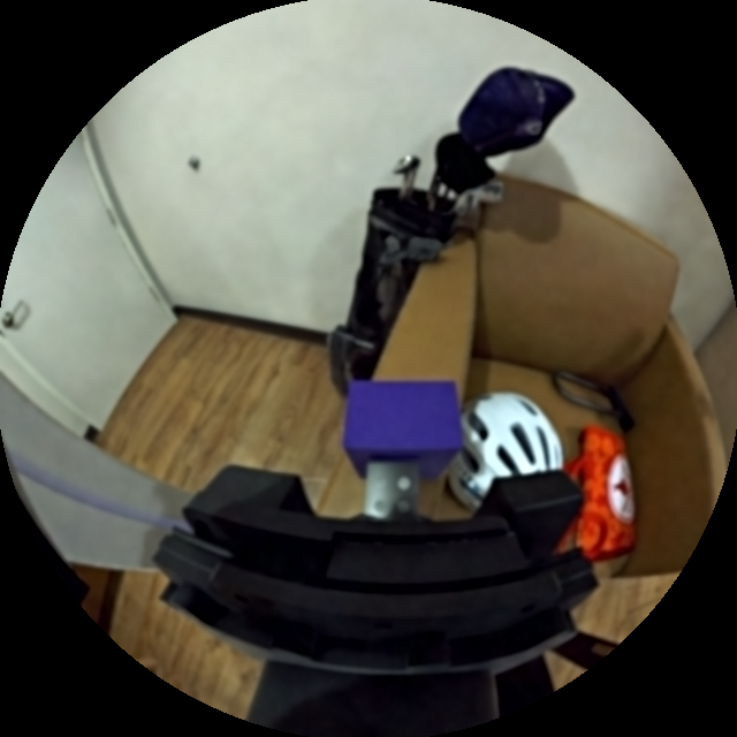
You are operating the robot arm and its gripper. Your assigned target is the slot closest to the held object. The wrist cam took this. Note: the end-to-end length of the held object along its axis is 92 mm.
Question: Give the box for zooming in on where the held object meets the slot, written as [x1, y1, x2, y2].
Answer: [340, 430, 460, 550]
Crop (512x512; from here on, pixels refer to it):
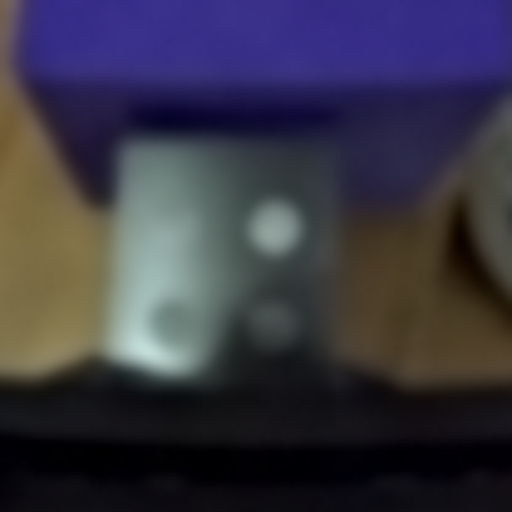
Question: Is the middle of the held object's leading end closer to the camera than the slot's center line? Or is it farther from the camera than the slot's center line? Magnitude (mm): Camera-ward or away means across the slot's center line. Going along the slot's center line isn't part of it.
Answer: Hard to tell from this view: probably between 3 mm closer and 9 mm farther. A closer look or another angle would help.
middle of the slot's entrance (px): [234, 115]
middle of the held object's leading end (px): [228, 144]
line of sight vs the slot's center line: 74 deg
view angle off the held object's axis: 75 deg
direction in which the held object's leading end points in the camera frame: [0.06, -0.80, 0.59]
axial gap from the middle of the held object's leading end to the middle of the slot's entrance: 3 mm
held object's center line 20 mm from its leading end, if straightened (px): [224, 271]
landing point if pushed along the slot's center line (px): [229, 122]
